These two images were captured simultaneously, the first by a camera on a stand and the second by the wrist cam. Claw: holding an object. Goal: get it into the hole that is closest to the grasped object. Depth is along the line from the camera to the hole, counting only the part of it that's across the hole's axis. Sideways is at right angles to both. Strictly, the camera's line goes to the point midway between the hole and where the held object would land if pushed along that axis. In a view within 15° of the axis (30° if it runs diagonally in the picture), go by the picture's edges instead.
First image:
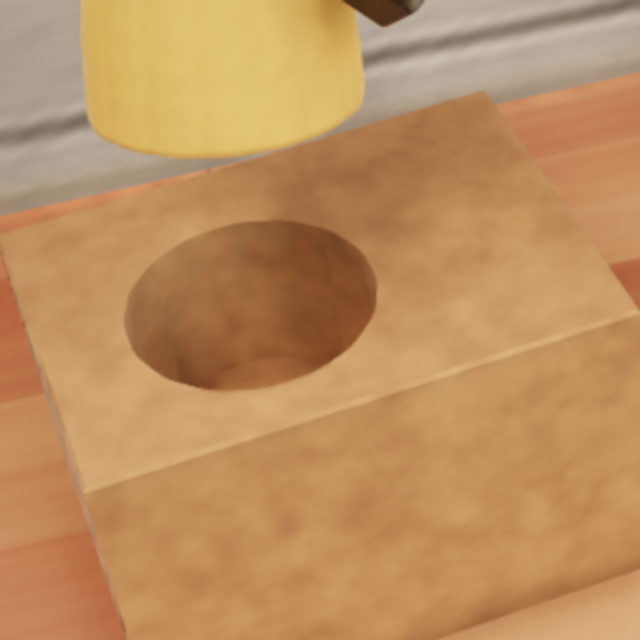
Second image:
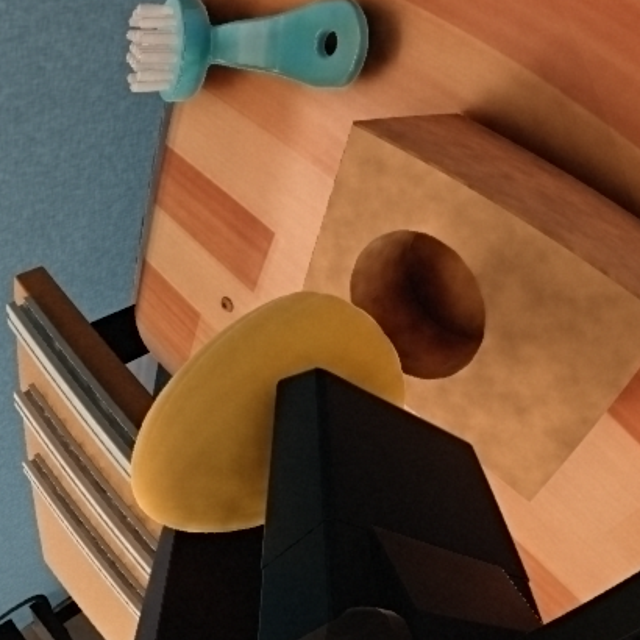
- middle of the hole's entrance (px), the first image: (250, 301)
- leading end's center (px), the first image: (227, 105)
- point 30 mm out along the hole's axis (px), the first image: (211, 112)
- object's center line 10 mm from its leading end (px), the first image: (217, 23)
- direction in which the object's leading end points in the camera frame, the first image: [0.07, 0.85, 0.53]
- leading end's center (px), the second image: (318, 383)
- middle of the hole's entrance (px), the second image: (413, 307)
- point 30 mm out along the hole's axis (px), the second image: (325, 361)
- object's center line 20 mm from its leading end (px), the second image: (253, 426)
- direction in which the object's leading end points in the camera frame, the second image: [0.47, -0.32, 0.82]
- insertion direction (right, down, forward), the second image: [0.63, -0.41, 0.66]
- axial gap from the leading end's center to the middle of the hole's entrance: 32.3 mm
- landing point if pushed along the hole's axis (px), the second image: (414, 321)
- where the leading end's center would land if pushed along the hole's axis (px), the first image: (267, 311)
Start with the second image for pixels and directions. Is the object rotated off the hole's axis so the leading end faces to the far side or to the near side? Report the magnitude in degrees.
far side, 14°
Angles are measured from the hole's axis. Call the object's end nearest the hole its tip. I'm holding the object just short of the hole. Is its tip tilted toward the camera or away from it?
Away from the camera.
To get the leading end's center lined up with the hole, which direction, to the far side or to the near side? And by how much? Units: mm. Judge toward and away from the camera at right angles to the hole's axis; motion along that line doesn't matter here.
near side, 1.9 mm
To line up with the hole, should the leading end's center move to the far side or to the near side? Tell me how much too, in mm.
near side, 1.9 mm
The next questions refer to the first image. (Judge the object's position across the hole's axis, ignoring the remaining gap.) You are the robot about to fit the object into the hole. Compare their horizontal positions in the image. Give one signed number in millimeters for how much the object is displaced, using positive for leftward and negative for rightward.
-1.9 mm
